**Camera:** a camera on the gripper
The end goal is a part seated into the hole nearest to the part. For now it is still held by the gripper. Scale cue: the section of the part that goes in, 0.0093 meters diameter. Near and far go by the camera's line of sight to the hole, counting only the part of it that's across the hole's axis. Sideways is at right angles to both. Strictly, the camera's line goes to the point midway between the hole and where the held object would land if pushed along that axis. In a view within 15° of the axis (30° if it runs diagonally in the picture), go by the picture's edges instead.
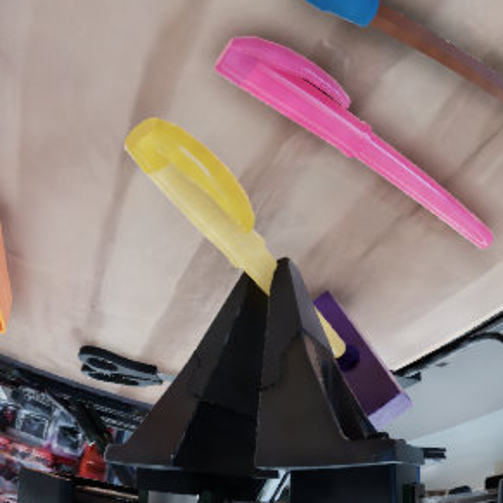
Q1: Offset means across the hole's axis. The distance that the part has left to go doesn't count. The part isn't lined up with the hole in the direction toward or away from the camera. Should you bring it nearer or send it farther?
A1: Nearer
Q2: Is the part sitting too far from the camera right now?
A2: Yes
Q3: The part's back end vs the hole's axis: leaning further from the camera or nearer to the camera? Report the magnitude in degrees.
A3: 5 degrees nearer
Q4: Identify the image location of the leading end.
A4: [337, 349]
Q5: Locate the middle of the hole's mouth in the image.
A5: [346, 358]
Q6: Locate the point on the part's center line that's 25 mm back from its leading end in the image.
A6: [317, 328]
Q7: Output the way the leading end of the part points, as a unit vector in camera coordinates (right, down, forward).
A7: [0.50, 0.58, 0.64]
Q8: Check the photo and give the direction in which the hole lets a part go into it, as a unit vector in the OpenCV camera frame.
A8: [0.57, 0.58, 0.58]
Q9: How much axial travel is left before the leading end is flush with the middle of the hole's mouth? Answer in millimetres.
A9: 6.2 mm
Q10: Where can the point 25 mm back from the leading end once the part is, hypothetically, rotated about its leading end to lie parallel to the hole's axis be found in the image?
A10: [312, 327]
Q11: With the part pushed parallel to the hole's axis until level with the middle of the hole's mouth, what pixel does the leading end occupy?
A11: [342, 354]
